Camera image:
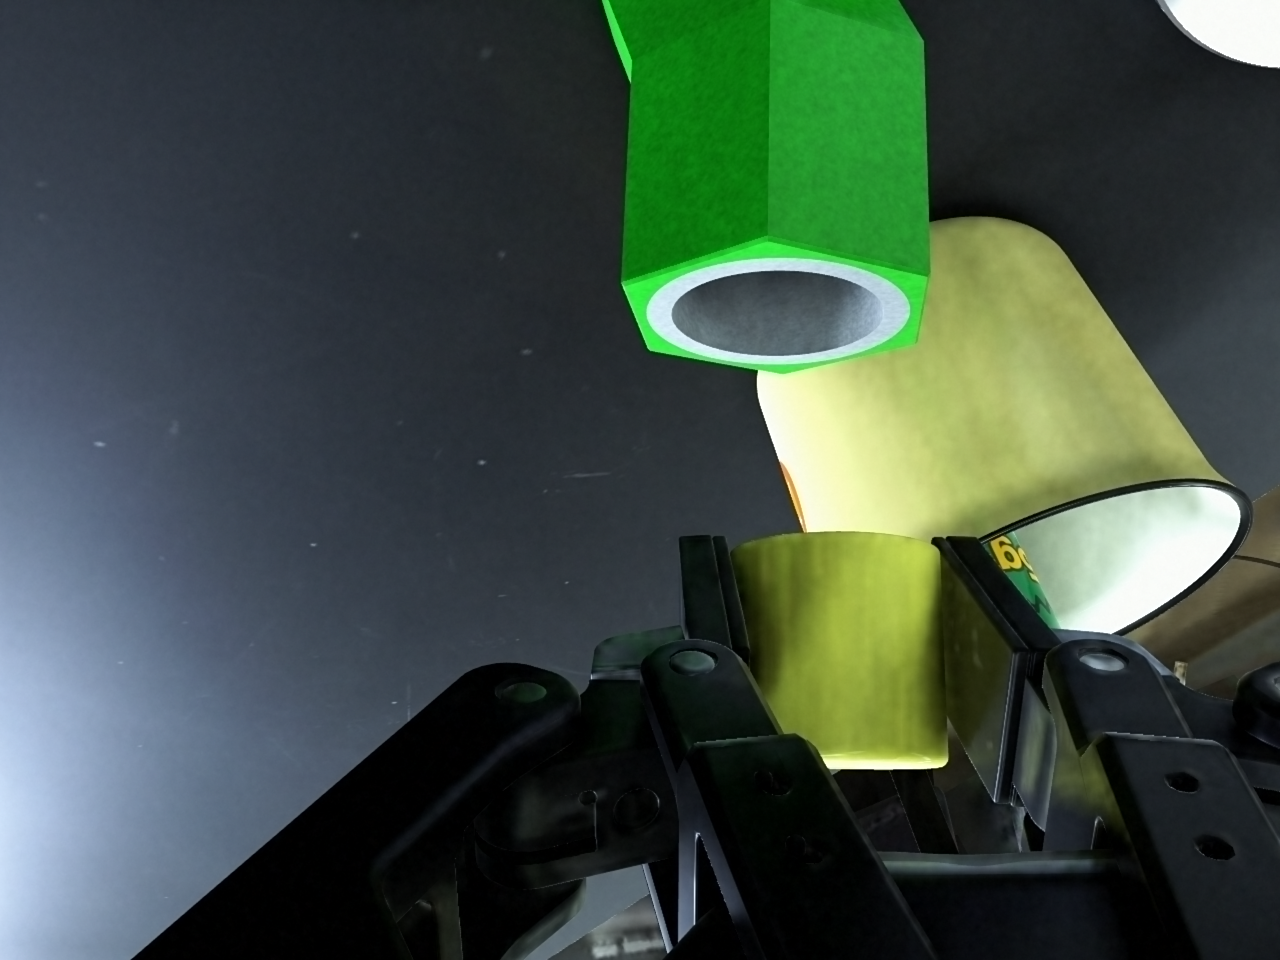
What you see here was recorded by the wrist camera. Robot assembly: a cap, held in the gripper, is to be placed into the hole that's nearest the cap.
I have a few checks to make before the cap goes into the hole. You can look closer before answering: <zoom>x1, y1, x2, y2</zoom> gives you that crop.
<zoom>450, 190, 1190, 930</zoom>
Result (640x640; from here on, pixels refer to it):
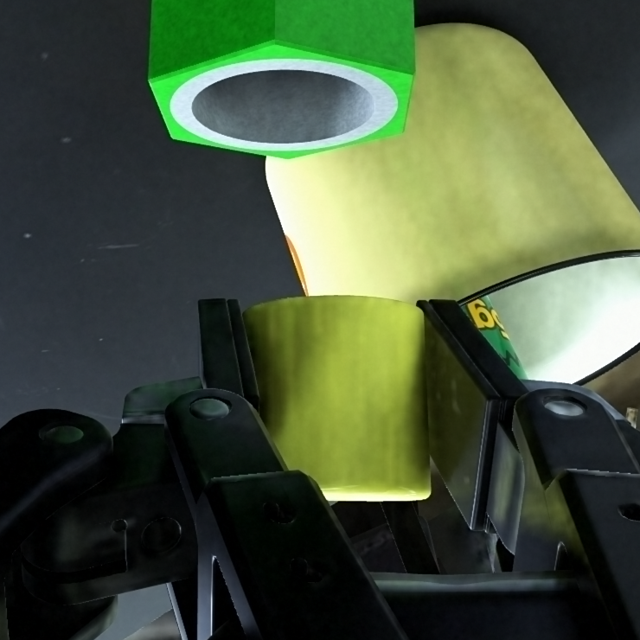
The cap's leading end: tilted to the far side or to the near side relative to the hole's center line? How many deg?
1° to the far side
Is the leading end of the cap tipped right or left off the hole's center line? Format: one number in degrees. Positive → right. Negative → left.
-1
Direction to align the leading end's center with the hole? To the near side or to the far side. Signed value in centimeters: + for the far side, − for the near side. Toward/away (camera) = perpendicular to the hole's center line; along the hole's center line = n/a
-0.8
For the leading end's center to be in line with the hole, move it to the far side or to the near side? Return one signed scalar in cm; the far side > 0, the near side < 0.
-0.8
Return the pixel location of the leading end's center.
x=331, y=315
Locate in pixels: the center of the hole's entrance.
x=282, y=109
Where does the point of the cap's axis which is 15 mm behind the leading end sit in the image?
x=333, y=404
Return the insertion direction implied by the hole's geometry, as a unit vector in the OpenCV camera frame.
[0.04, -0.96, 0.26]
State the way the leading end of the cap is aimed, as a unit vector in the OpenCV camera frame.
[0.03, -0.96, 0.28]
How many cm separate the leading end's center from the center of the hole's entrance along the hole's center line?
3.4 cm
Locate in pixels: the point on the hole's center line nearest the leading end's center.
x=280, y=305
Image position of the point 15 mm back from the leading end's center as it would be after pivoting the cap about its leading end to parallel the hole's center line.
x=331, y=404
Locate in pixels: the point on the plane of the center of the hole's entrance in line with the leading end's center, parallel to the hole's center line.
x=330, y=126
